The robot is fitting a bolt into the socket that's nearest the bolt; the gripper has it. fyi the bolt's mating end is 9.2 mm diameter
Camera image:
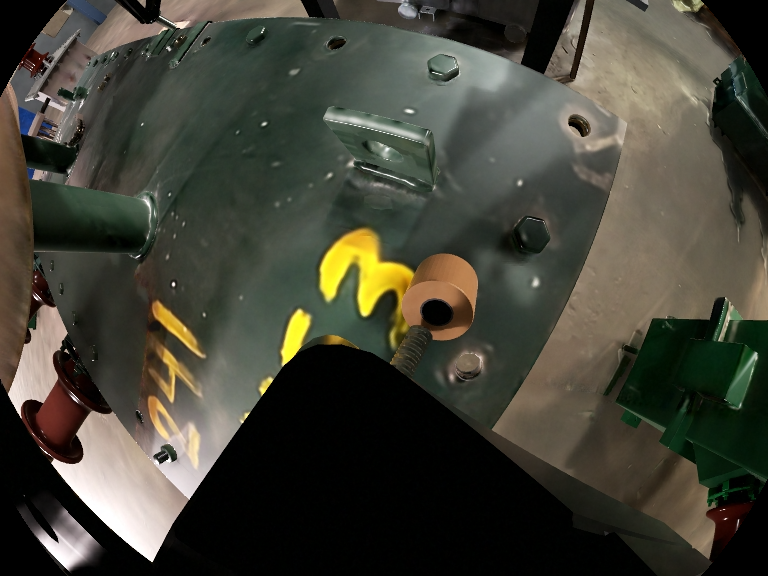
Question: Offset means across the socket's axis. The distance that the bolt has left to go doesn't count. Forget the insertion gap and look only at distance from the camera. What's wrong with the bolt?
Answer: Too far from the camera.
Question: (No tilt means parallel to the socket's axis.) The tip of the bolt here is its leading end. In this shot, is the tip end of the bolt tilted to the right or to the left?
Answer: It's tilted to the right.
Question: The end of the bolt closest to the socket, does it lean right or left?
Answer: It leans right.
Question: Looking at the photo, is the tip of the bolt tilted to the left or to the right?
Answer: To the right.
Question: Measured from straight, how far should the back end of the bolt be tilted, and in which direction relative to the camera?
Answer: 19°, toward the camera
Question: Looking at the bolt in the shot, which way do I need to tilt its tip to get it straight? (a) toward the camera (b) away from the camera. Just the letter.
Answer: b
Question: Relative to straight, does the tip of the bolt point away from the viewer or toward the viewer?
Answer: toward
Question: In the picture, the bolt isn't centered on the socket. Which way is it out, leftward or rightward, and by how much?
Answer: Leftward, 3 mm
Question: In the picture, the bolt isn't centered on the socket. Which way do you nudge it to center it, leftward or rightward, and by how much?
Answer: Rightward, 3 mm
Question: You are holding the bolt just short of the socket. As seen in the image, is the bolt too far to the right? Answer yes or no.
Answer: No
